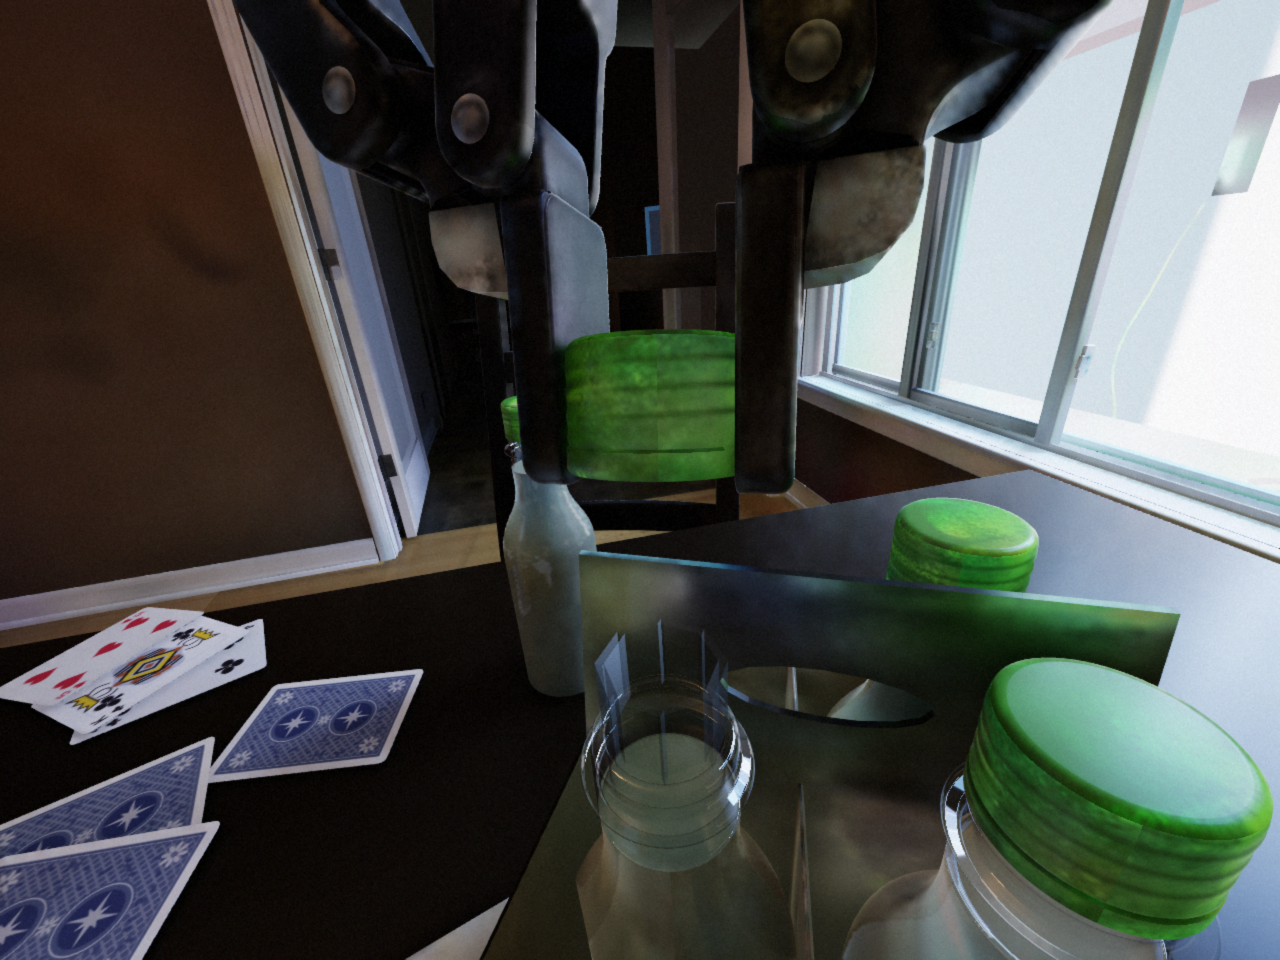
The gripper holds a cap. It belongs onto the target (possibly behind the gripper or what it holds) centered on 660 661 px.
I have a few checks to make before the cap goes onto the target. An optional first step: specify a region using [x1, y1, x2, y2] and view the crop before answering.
[390, 340, 990, 940]
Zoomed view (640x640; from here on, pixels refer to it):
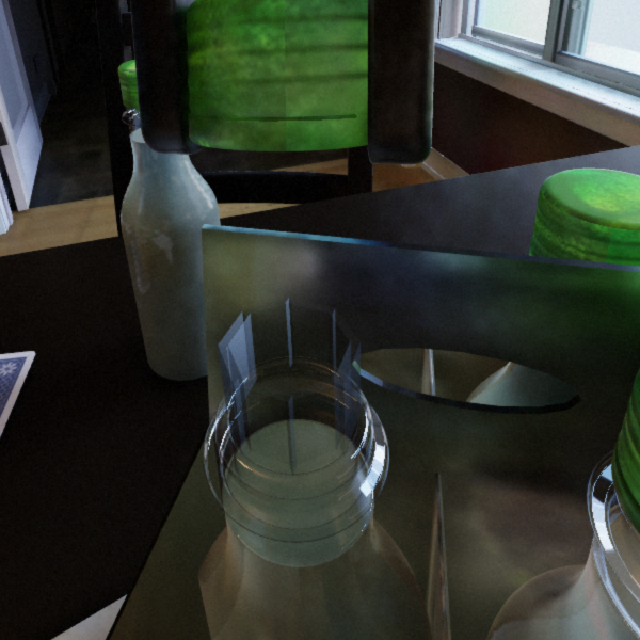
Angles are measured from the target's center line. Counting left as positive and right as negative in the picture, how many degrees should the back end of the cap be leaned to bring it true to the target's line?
3°
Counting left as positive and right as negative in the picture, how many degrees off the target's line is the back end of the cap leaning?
-3°
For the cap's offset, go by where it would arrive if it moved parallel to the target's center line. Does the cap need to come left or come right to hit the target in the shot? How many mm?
Left, 1.5 mm
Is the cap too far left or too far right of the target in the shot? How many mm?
Right, 1.5 mm
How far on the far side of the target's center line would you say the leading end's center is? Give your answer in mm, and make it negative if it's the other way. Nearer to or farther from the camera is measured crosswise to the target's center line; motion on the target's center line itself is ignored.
5.8
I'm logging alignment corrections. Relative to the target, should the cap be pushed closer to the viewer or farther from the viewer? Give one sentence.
It should be pushed closer to the viewer.
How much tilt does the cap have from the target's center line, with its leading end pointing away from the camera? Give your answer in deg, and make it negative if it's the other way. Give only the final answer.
-15
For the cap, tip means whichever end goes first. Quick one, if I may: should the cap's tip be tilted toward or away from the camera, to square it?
Away
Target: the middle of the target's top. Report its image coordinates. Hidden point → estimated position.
[288, 343]
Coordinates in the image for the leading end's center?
[286, 137]
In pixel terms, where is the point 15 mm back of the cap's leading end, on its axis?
[285, 22]
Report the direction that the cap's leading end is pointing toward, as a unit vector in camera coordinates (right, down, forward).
[0.02, 0.99, 0.14]
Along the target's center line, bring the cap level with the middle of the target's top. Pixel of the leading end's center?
[296, 315]
